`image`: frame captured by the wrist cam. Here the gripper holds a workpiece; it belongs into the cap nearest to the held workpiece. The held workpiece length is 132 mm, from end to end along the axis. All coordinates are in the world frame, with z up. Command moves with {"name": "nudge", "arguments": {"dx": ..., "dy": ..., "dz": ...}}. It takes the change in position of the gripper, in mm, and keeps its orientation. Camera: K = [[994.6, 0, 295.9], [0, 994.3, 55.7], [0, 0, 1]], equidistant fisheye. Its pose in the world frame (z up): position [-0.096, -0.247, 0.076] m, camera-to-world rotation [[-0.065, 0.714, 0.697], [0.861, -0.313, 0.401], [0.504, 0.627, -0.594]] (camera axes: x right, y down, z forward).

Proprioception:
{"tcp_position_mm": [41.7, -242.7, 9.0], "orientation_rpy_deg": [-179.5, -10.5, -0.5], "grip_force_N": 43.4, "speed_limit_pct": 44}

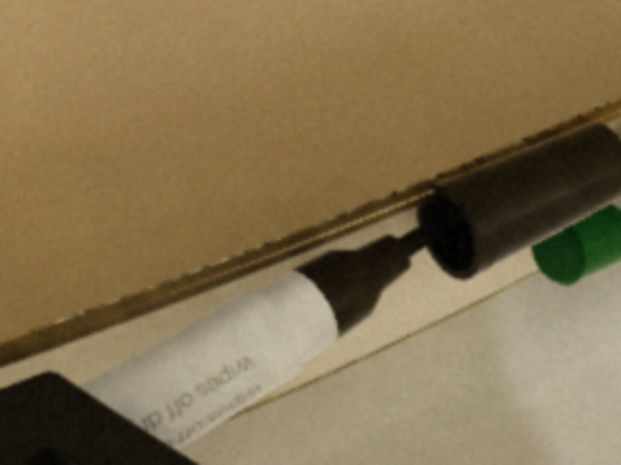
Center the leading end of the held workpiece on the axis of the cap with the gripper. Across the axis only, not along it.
{"name": "nudge", "arguments": {"dx": -2.0, "dy": 0.1, "dz": 2.8}}
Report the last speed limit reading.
44%
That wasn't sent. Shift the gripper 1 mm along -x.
{"name": "nudge", "arguments": {"dx": -1.0, "dy": 0.0, "dz": 0.0}}
